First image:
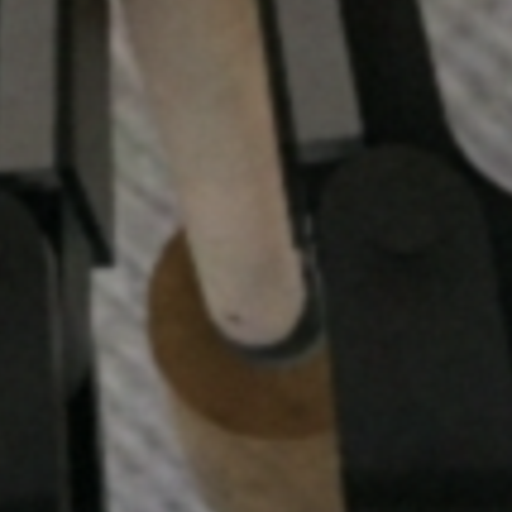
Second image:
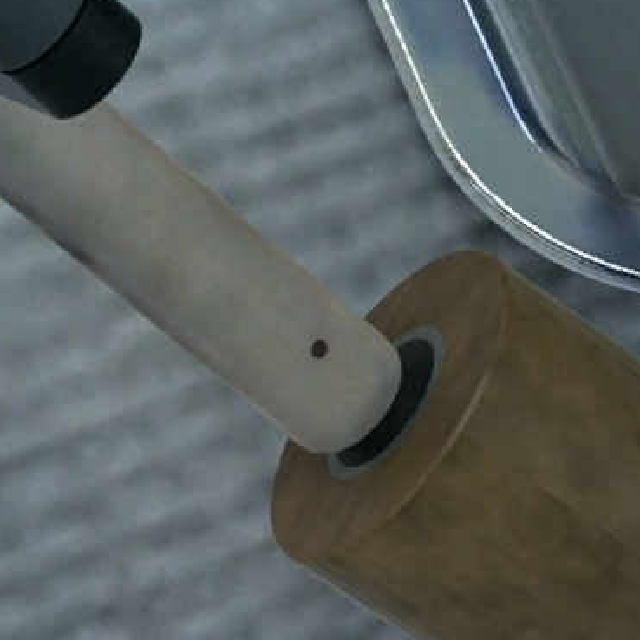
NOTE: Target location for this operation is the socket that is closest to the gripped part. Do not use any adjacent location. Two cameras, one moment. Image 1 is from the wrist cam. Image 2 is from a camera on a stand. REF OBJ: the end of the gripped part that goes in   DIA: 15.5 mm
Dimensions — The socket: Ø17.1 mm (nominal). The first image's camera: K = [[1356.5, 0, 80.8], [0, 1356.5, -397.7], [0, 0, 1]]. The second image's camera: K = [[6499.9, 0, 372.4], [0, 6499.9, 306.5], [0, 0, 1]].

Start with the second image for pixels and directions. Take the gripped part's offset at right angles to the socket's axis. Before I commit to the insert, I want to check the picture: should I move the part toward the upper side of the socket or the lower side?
Move it toward the upper side in the picture.
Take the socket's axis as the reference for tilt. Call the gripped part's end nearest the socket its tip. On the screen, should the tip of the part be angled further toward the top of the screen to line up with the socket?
Yes
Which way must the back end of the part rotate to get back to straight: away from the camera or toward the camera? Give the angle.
Away from the camera, 7°
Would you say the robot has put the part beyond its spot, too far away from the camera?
No
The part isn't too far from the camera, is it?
No, it isn't.
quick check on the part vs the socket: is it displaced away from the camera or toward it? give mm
toward the camera, 1.7 mm
